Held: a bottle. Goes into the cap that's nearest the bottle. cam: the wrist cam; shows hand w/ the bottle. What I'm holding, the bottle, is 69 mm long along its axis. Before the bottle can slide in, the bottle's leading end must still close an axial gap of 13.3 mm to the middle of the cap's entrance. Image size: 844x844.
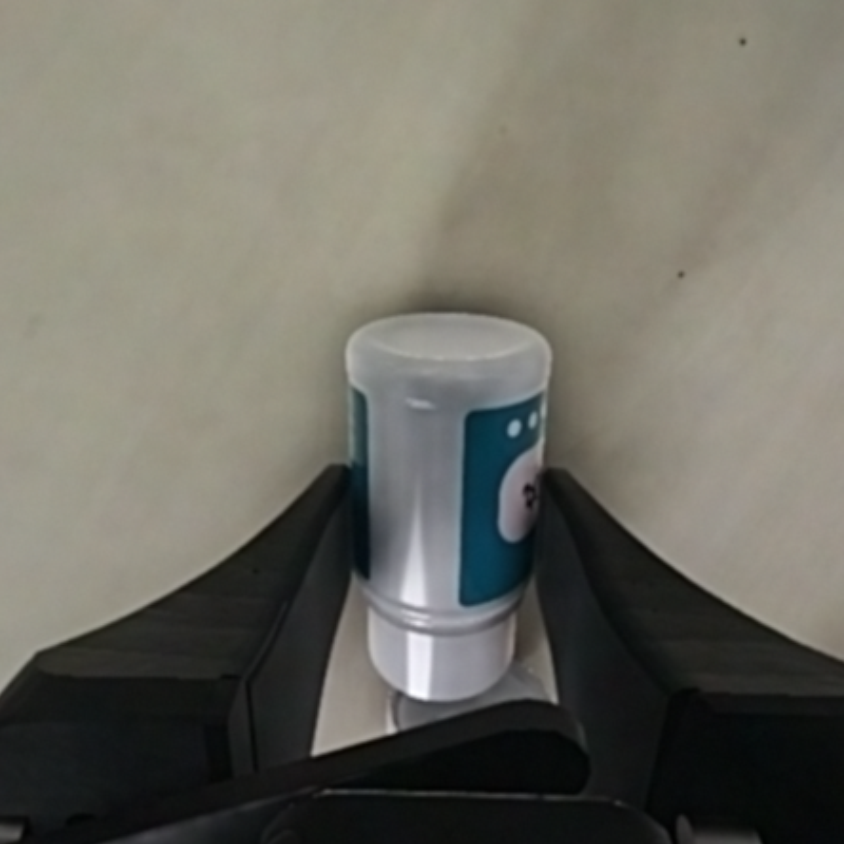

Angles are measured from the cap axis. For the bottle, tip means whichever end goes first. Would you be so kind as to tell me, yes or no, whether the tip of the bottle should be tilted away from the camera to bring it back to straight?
No

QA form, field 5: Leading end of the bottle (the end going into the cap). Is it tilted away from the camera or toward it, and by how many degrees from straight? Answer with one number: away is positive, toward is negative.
7°

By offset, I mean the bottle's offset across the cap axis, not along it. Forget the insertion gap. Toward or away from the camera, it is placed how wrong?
Too far away from the camera
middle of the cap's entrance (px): [470, 700]
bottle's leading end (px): [441, 638]
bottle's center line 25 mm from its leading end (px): [443, 538]
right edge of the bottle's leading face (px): [512, 642]
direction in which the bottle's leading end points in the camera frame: [-0.02, 0.96, 0.27]
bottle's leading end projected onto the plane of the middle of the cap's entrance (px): [440, 693]
